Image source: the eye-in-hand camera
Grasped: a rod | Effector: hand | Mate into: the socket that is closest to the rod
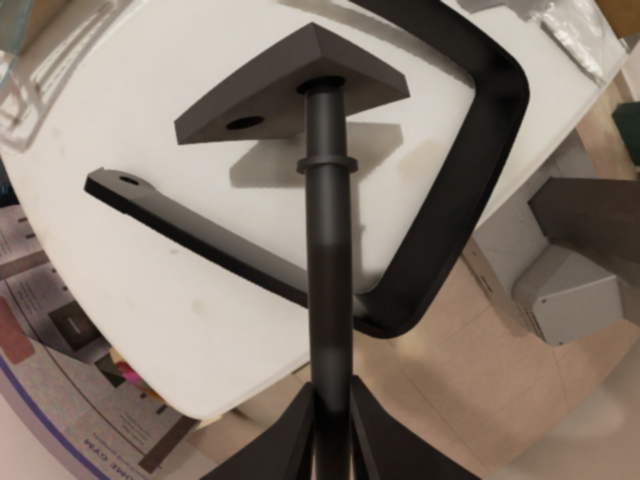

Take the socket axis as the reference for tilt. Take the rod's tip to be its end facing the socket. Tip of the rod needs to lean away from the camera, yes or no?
No

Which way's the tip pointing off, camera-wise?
Away from the camera.
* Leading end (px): (324, 94)
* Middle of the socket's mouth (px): (321, 85)
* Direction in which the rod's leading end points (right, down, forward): [-0.03, -1.00, -0.01]
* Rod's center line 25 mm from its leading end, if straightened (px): (339, 158)
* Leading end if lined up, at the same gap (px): (323, 95)
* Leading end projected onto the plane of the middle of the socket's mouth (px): (322, 84)
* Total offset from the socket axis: 0.1 cm
